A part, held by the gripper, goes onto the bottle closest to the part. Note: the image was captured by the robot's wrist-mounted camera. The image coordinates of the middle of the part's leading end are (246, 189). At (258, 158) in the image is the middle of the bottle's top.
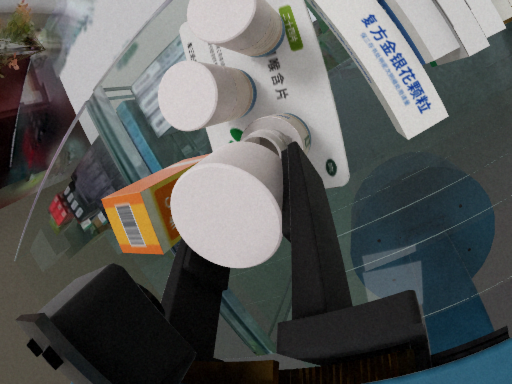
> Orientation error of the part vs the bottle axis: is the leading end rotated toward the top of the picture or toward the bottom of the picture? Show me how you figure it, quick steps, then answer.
Leading end at (246, 189)
20 mm back along its center line: (228, 212)
If it were straight, that would be at (225, 208)
The difference has a component of 3.9 px toward the bottom of the picture
At about 2.61 px/mm, that's 3.9 / 2.61 = 1.5 mm
Its rear end leans asin(1.5 / 20) = 4° that way, so its leading end points toward the top of the picture
So: up

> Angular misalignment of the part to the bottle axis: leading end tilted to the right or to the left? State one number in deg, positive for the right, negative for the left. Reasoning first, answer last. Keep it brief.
Leading end at (246, 189)
20 mm back along its center line: (228, 212)
If it were straight, that would be at (225, 208)
The difference has a component of 3.0 px to the right
At about 2.66 px/mm, that's 3.0 / 2.66 = 1.1 mm
Its rear end leans asin(1.1 / 20) = 3° that way, so its leading end points to the left
So: -3

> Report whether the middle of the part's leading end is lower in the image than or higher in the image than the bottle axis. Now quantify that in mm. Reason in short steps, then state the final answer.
Leading end at (246, 189), bottle at (258, 158)
Gap along the axis ≈ 33.6 mm
Pushed straight on, it lands at (269, 167)
Its miss has a component of 7.9 px toward the bottom of the picture
Scale that way ≈ 1.84 px/mm
Offset = 7.9 / 1.84 = 4.3 mm
So: lower, 4.3 mm
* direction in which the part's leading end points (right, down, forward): [0.27, -0.42, 0.87]
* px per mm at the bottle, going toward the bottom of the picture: 1.8
